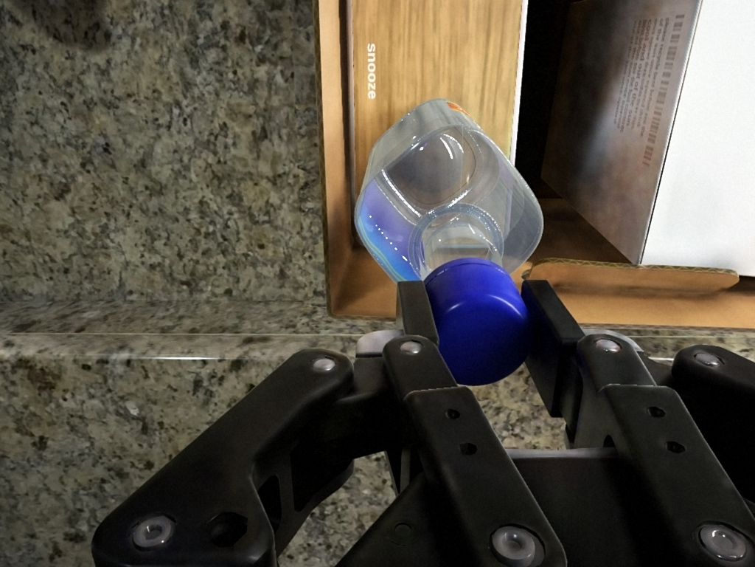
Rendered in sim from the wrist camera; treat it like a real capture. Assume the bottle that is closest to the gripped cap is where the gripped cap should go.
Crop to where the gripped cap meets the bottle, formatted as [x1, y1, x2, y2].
[340, 180, 540, 380]
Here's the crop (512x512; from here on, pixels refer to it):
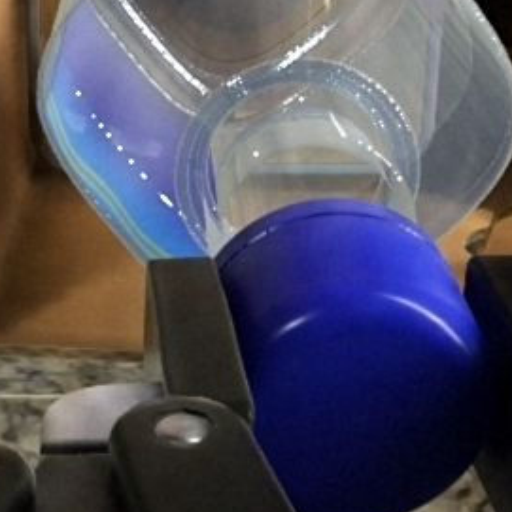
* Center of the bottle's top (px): (311, 232)
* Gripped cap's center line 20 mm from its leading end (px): (355, 411)
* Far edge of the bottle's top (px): (335, 325)
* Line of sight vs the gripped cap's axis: 31°
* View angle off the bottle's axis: 22°

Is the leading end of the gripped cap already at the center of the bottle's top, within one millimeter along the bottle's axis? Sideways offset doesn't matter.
No
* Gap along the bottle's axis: 11.2 mm
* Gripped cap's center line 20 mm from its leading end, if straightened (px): (343, 396)
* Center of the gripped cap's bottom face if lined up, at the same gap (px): (321, 268)
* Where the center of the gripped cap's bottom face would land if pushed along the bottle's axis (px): (313, 279)

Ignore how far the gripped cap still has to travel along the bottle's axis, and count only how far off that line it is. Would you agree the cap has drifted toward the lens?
No

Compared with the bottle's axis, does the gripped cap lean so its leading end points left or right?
Left

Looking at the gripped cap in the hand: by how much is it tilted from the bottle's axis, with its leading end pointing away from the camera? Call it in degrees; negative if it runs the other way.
-6

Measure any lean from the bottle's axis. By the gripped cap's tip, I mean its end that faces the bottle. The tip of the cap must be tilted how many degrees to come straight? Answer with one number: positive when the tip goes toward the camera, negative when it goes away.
-6°
